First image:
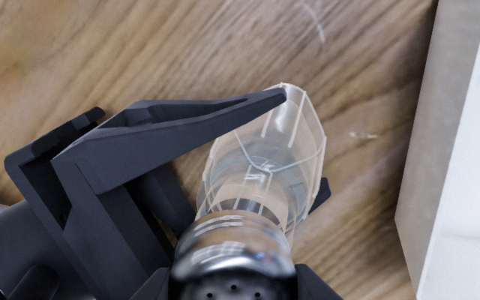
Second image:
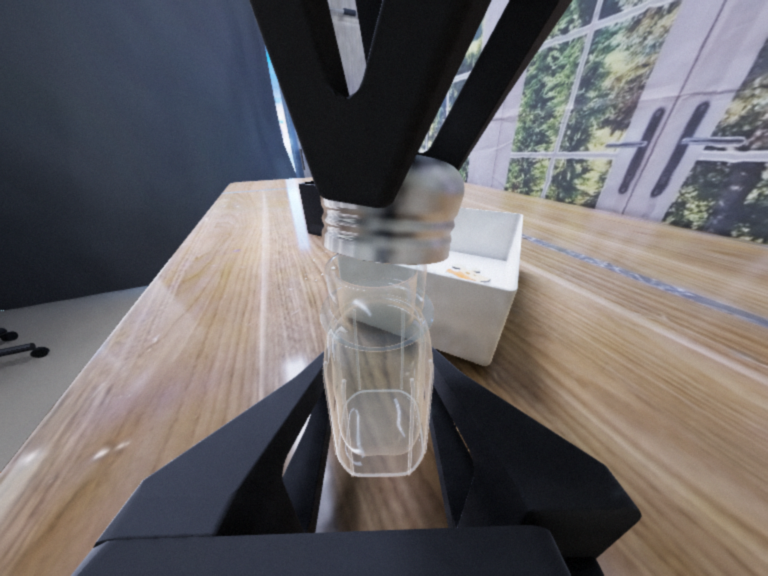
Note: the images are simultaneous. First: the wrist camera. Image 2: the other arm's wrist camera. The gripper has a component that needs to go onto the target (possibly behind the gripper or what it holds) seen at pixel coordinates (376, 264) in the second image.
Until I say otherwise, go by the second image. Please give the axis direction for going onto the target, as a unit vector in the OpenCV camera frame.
[0.01, 0.84, 0.54]

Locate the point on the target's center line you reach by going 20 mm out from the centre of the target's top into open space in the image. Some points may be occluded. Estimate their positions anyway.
(373, 192)

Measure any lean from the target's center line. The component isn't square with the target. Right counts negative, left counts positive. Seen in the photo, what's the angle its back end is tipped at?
-7°

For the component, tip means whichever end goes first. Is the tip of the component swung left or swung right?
It's swung left.

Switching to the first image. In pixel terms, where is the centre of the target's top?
(242, 234)

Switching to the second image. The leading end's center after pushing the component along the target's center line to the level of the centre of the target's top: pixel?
(385, 269)

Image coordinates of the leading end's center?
(385, 246)

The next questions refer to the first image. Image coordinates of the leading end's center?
(232, 258)

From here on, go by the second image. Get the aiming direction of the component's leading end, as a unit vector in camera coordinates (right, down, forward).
[-0.10, 0.92, 0.37]

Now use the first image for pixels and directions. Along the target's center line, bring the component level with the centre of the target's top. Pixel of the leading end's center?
(237, 245)

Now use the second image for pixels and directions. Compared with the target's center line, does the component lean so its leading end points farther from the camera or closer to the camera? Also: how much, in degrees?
Closer, 11°

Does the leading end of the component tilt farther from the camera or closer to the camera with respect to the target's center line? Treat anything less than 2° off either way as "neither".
Closer

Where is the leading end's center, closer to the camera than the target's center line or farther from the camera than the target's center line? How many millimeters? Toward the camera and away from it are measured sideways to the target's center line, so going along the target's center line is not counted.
Closer, 3.1 mm

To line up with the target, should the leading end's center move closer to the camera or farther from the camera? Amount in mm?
Farther, 3.1 mm

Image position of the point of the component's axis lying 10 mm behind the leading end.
(389, 207)

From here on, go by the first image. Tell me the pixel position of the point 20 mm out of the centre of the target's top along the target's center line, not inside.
(227, 278)

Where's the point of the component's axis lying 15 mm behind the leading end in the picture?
(233, 296)
